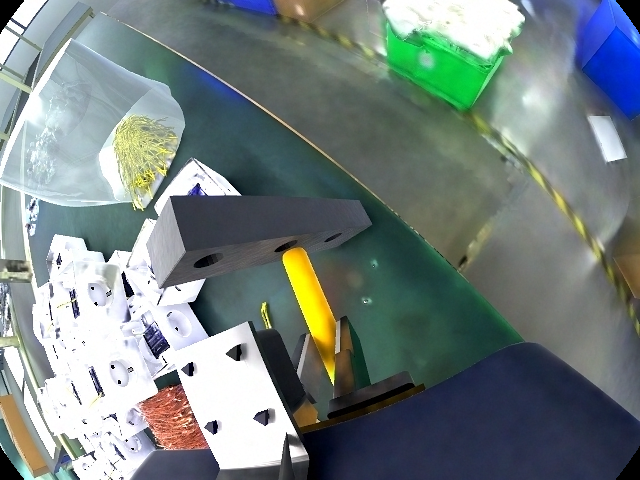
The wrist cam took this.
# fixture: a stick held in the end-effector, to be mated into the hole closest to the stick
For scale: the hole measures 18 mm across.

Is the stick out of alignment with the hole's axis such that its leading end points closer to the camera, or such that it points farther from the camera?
farther

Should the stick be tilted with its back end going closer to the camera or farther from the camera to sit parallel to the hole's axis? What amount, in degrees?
farther, 11°

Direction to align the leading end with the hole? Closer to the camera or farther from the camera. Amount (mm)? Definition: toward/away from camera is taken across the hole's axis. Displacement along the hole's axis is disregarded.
Hard to tell from this view: probably between 3.0 mm closer and 10.0 mm farther. A closer look or another angle would help.
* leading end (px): [293, 253]
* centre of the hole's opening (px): [286, 246]
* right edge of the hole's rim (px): [298, 240]
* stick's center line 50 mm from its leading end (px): [320, 320]
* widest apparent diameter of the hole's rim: 26 px
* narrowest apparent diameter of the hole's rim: 6 px
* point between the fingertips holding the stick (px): [329, 338]
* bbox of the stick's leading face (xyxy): [282, 247, 303, 258]
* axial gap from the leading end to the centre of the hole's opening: 6.4 mm
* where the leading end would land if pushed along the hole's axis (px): [289, 245]
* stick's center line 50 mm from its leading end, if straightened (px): [325, 319]
